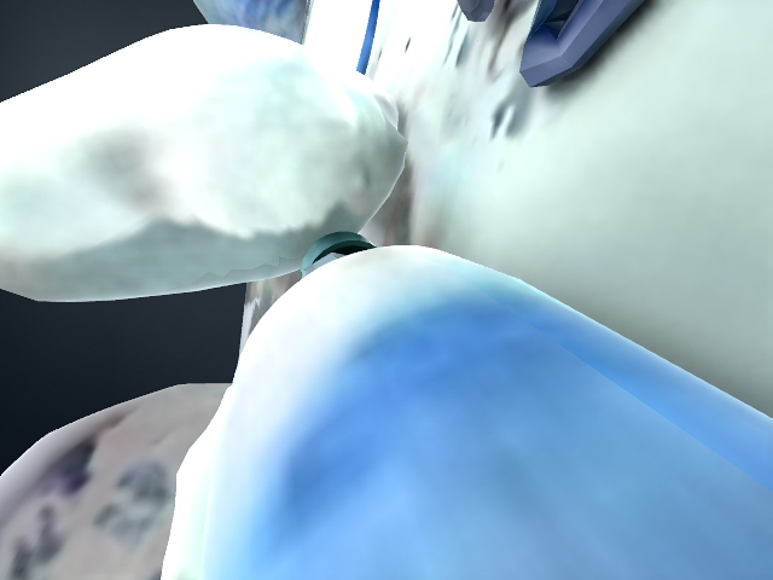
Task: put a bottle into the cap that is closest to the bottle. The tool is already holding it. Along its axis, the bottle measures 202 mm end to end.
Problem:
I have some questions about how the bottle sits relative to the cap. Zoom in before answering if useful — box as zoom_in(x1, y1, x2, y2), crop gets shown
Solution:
zoom_in(190, 220, 520, 550)
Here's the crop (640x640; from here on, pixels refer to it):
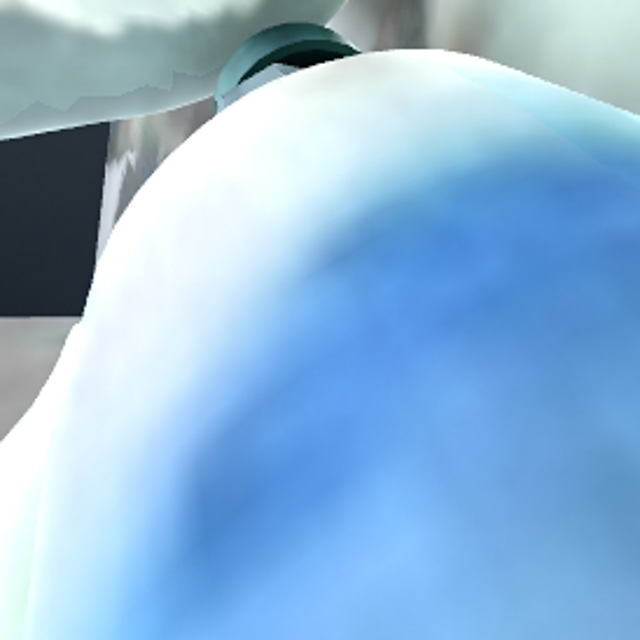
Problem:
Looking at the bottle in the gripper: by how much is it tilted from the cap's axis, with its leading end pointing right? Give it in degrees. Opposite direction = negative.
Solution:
1
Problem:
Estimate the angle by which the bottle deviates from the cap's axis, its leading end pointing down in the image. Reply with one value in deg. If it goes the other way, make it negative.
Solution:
-1
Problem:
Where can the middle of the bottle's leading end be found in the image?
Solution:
(284, 135)
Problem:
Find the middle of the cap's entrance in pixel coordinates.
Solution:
(312, 124)
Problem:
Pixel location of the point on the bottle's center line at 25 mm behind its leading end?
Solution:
(320, 200)
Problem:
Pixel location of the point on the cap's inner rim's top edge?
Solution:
(308, 49)
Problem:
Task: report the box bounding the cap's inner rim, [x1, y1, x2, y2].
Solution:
[233, 48, 384, 193]
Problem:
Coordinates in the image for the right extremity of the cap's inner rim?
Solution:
(384, 113)
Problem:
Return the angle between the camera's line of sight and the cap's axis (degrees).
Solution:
28
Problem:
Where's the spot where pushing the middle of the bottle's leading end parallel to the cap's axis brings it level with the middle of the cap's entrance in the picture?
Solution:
(281, 129)
